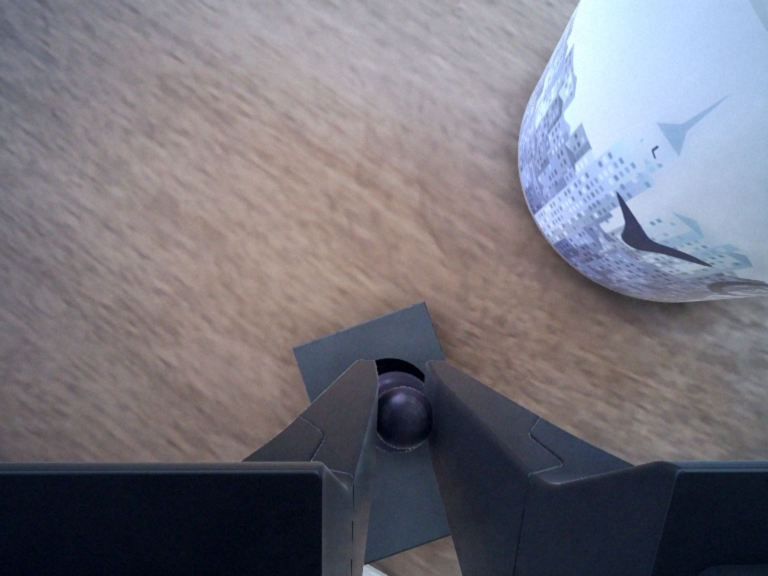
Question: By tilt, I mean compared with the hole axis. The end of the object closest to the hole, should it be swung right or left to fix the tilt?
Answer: It should be swung right.
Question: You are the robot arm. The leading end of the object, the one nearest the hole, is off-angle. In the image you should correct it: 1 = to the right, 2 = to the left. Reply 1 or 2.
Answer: 1
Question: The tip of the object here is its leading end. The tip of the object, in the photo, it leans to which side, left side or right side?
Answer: left
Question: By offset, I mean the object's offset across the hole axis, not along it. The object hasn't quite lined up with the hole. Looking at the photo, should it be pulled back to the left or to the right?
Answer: It should be pulled back to the left.
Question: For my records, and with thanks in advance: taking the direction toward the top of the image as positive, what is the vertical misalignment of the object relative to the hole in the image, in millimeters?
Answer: -2 mm
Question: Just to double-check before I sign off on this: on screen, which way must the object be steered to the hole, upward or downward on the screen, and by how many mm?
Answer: Upward, 2 mm
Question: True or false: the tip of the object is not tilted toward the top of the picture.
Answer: True
